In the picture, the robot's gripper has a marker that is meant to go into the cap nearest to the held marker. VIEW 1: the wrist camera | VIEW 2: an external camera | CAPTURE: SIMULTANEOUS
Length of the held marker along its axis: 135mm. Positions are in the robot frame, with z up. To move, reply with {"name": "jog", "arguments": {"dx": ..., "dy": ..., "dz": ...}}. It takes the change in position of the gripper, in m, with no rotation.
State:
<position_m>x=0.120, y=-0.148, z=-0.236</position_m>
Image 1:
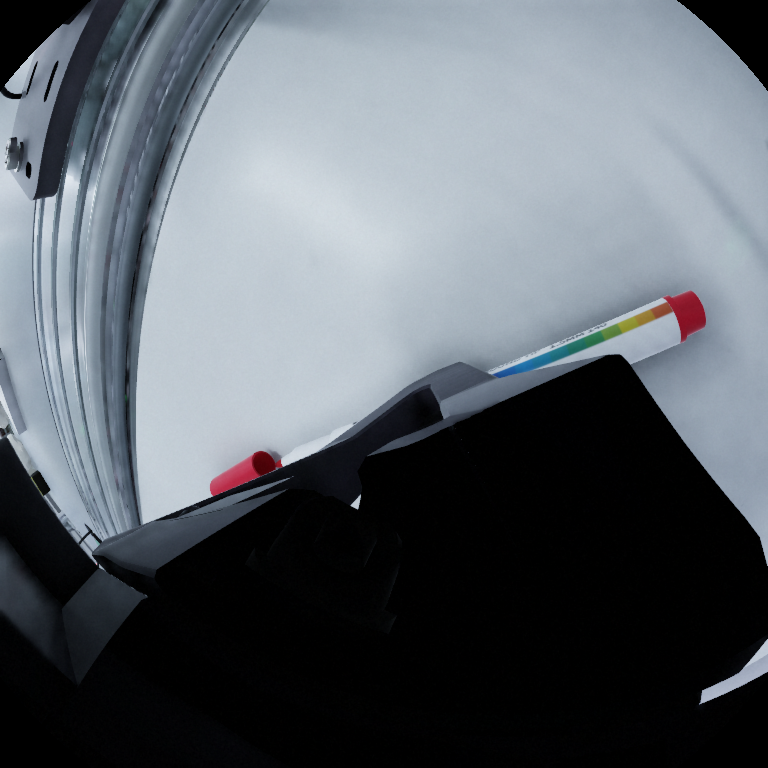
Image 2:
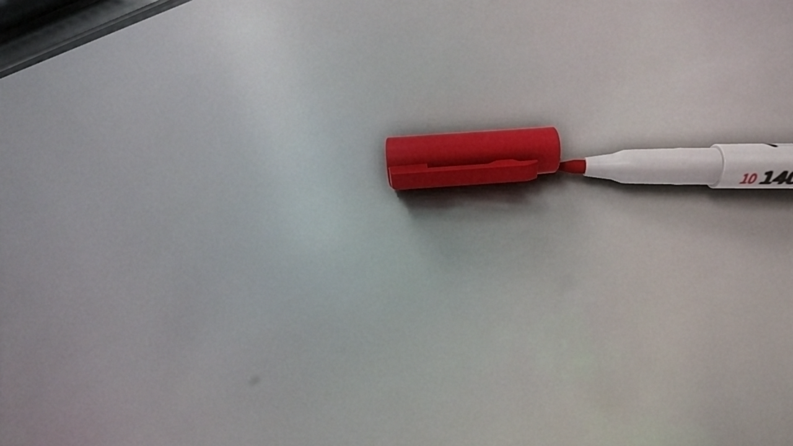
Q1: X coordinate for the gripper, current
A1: 0.120 m
